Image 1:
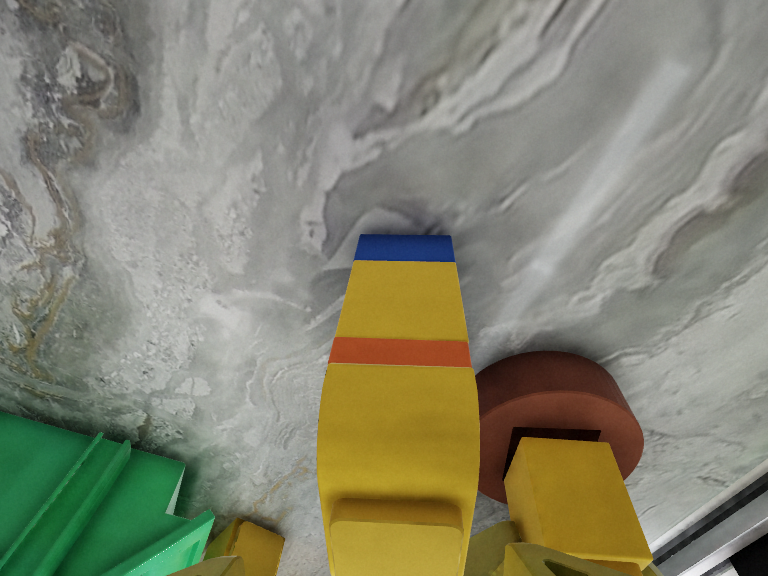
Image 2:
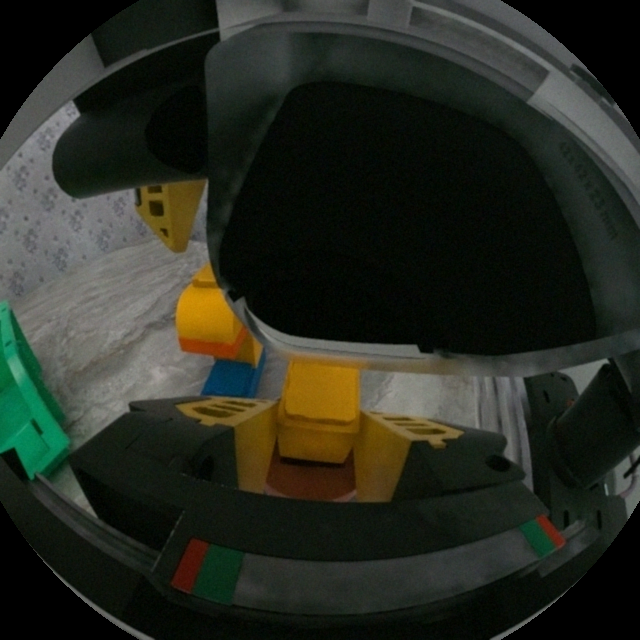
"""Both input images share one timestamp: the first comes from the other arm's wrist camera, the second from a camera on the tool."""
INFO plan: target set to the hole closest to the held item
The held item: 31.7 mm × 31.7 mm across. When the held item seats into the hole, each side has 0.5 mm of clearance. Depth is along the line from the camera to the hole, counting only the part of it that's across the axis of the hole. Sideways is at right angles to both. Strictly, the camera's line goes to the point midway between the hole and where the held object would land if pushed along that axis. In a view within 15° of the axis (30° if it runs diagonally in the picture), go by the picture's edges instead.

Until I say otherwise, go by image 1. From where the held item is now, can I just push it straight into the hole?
No. Swing the held item's back end 2° right and 7° to the near side, pivoting on its leading end. Turn it 3° counterclockwise, as seen from its back end. Shift the held item 0.9 mm left and 1.8 mm to the far side. Then slide it straight in.
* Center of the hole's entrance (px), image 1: (549,456)
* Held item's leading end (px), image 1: (553,462)
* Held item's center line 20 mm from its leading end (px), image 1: (567,516)
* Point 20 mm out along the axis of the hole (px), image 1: (563,504)
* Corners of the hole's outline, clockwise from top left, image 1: (512,426), (601,430), (582,484), (501,480)
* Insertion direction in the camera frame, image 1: [0.06, -0.52, 0.85]
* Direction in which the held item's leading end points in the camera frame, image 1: [0.05, -0.62, 0.78]
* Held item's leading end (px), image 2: (314,432)
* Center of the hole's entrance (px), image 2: (313,439)
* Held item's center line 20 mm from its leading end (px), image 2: (317,415)
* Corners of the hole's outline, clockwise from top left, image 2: (286,413), (343,417), (344,468), (279,463)
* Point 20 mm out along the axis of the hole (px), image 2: (316,419)
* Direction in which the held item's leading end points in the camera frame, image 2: [-0.08, 0.76, 0.65]
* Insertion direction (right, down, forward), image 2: [-0.08, 0.83, 0.55]
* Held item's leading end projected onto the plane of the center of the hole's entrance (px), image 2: (314,436)
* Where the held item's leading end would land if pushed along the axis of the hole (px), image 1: (550,453)
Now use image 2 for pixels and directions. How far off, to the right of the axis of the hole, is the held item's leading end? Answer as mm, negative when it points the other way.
+0.1
